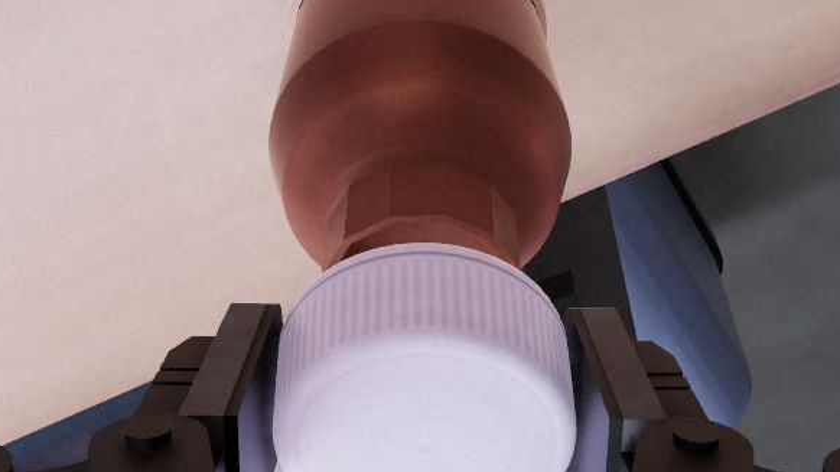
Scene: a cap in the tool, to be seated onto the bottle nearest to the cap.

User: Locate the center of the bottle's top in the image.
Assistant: (421, 293)
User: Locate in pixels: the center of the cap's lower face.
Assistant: (423, 349)
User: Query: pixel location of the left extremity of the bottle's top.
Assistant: (320, 292)
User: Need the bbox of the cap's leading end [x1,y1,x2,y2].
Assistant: [280, 237, 564, 446]
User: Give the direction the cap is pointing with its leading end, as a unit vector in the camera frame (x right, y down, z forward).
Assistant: [-0.02, -0.59, 0.81]
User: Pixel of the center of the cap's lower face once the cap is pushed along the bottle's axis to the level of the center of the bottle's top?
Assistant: (424, 219)
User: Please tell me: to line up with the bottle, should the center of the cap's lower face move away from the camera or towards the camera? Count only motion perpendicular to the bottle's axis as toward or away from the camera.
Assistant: away
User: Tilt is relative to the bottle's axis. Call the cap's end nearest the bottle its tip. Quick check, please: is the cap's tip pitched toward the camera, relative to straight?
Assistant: No
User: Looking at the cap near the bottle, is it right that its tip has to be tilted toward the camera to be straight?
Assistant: Yes
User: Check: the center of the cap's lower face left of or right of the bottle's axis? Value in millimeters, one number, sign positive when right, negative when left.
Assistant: 0.4
